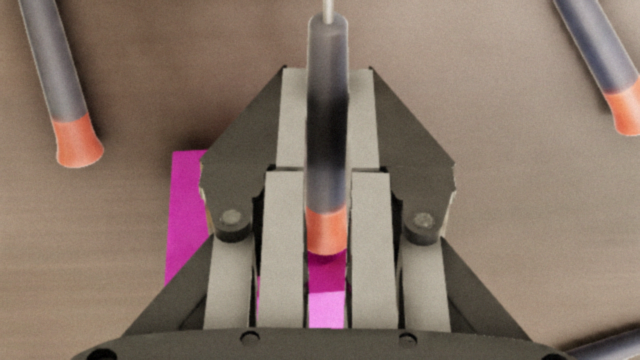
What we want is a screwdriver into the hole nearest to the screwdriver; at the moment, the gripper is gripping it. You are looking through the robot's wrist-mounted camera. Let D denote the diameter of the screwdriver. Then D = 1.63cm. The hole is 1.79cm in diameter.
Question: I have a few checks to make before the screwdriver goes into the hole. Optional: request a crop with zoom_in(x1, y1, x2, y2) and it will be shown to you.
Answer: zoom_in(200, 50, 460, 310)
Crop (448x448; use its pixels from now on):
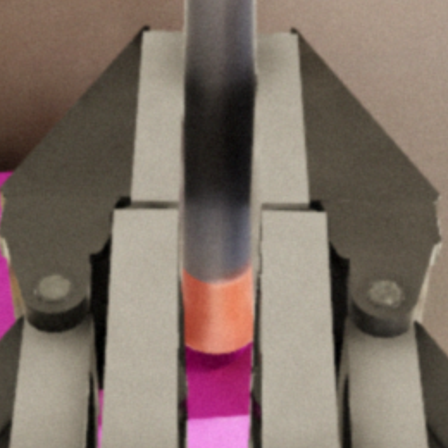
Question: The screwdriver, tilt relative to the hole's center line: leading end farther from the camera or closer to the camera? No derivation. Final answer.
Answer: farther
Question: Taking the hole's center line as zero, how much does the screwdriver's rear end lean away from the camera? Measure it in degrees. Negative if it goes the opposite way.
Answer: -10
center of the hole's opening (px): x=197, y=336
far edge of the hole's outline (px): x=198, y=301
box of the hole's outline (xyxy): [146, 301, 247, 372]
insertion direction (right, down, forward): [-0.01, 0.78, 0.63]
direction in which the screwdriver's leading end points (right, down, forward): [0.00, 0.66, 0.75]
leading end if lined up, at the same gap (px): x=197, y=319
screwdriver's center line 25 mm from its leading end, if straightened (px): x=218, y=206
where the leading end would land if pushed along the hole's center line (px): x=215, y=334
